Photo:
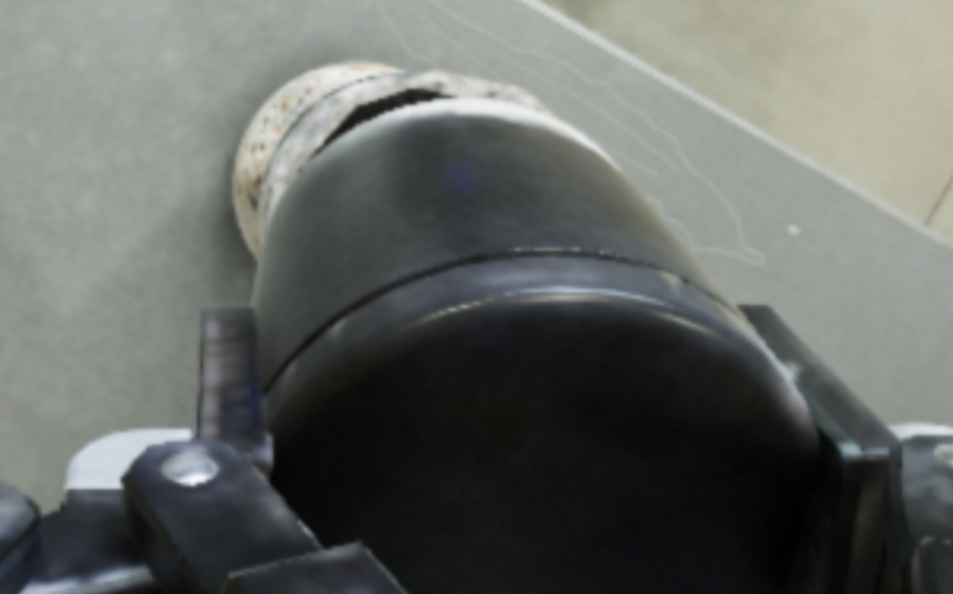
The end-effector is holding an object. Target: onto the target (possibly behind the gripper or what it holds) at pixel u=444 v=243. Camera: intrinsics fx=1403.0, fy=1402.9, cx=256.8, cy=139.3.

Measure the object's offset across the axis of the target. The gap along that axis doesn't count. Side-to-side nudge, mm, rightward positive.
1.6 mm
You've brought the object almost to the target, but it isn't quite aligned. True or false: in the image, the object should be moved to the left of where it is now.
False
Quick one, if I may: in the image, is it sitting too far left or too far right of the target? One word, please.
left
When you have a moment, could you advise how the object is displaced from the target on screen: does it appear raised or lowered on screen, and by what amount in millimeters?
Lowered, 1.7 mm
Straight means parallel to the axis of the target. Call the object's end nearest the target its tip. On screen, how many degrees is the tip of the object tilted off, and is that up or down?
26°, up
